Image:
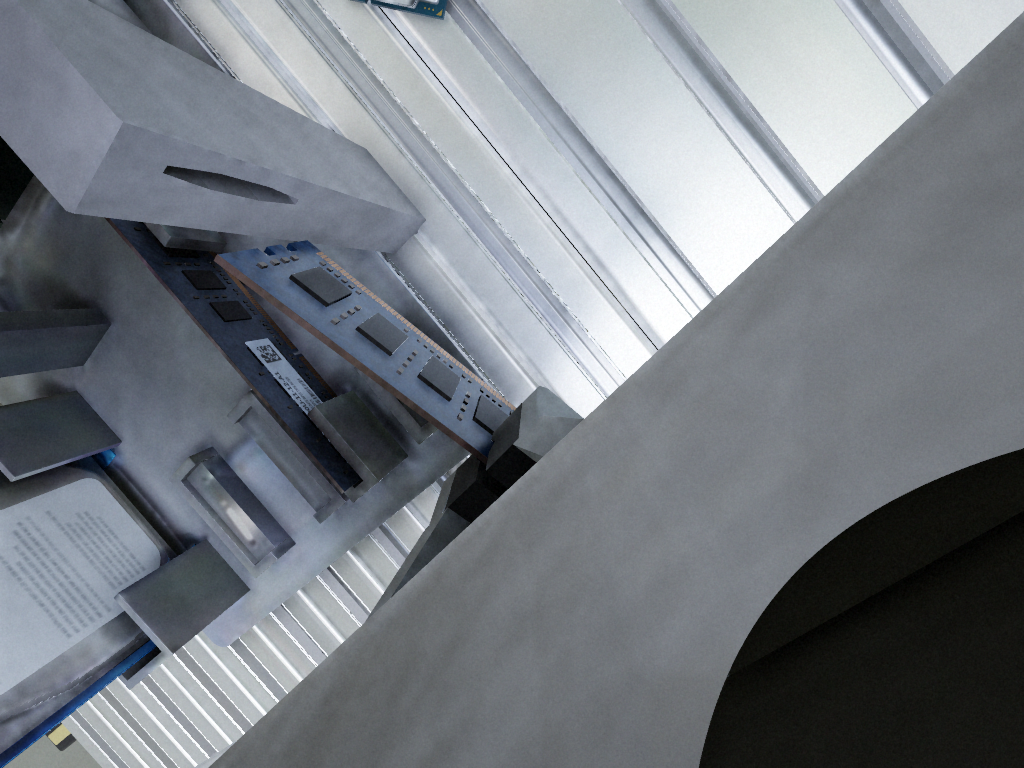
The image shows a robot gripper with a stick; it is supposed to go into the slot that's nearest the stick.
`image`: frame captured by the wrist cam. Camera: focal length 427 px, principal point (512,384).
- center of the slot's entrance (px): (242,188)
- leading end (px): (268,248)
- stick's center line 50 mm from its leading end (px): (465,402)
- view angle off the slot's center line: 55.0°
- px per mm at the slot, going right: 5.2
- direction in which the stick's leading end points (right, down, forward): [-0.76, -0.62, -0.21]
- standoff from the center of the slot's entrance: 12.1 mm
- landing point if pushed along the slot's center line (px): (227,201)

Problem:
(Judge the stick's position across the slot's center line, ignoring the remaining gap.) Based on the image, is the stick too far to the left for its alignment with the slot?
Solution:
Yes

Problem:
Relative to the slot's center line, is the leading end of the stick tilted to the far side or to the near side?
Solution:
near side

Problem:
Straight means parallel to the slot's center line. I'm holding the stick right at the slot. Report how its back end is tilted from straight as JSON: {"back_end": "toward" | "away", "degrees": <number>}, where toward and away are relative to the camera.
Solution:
{"back_end": "away", "degrees": 8.7}

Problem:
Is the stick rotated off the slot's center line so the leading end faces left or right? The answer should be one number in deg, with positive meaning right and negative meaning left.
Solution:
-12.2

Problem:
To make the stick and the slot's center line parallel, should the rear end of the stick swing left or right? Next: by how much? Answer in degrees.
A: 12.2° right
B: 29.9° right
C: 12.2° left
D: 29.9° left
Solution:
C
